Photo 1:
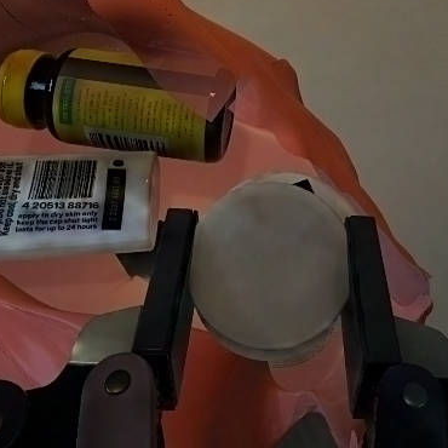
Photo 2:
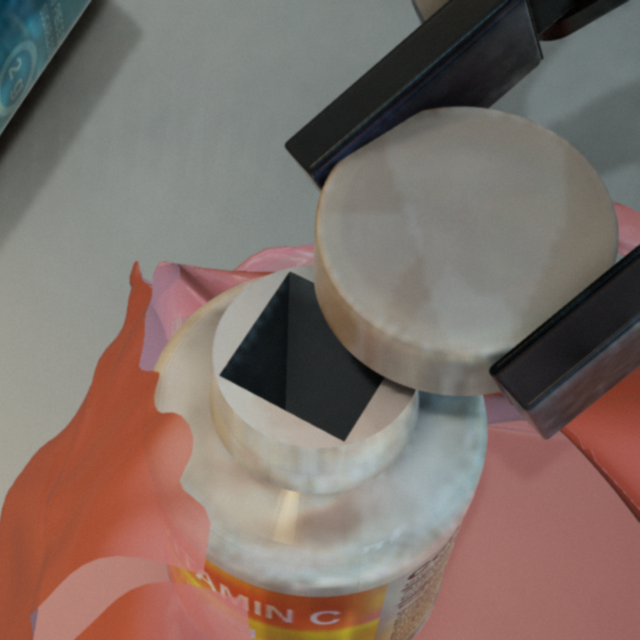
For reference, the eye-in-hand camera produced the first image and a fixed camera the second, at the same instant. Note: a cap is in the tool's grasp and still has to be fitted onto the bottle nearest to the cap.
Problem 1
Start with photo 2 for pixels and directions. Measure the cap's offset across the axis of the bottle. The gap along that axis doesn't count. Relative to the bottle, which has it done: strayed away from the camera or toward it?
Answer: away

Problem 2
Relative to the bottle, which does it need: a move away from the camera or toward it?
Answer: toward

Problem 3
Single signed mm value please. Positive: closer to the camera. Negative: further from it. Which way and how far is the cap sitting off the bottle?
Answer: -10.0

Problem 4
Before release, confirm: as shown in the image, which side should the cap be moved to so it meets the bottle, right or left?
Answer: Left
